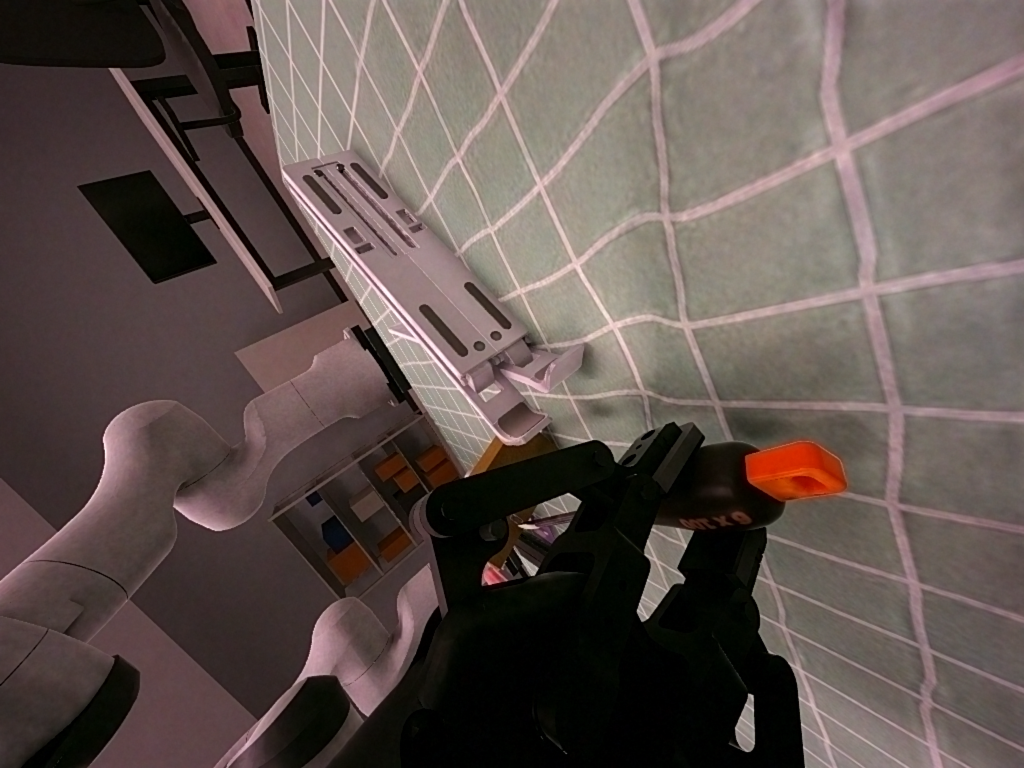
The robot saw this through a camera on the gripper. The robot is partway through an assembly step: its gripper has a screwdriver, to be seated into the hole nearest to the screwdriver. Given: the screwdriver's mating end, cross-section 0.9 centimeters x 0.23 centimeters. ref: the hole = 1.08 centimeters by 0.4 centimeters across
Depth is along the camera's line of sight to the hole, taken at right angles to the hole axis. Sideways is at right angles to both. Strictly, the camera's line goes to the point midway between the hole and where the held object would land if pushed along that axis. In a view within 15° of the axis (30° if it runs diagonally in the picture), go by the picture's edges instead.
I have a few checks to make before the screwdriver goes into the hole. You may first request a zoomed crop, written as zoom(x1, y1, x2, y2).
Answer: zoom(480, 480, 580, 580)
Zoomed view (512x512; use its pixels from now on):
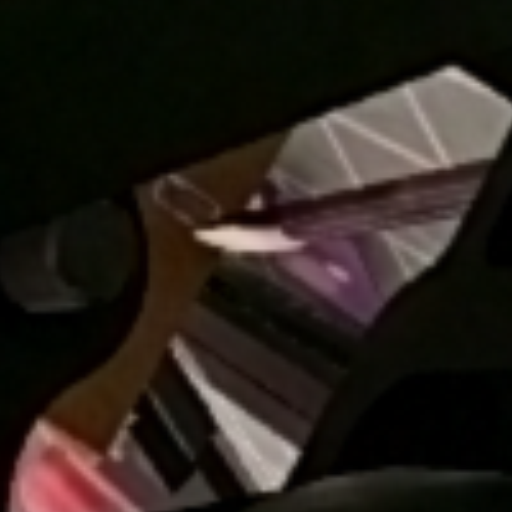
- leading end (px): (213, 240)
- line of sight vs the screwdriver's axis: 27°
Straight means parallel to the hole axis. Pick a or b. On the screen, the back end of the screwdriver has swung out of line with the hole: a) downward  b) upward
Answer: b
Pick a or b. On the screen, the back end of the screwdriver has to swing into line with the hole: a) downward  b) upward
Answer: a
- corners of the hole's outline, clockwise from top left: (169, 172), (218, 207), (204, 231), (154, 196)
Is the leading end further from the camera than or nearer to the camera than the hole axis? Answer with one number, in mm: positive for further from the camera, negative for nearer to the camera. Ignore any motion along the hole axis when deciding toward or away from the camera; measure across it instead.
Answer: 2
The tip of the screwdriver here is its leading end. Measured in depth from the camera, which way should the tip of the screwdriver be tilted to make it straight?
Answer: Toward the camera
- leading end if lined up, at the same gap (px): (212, 218)
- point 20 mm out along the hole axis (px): (258, 245)
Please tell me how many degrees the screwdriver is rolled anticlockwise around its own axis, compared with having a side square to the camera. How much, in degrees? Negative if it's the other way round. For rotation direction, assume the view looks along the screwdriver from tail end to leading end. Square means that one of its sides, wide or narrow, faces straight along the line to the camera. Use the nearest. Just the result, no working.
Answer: -28
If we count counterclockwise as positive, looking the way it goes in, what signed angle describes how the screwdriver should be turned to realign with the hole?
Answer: -10°
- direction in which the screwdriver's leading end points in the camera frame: [-0.42, 0.42, 0.80]
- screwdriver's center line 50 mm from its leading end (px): (392, 204)
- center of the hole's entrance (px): (186, 202)
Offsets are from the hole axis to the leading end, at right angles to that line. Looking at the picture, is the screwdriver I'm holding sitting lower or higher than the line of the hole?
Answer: lower
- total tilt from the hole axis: 23°
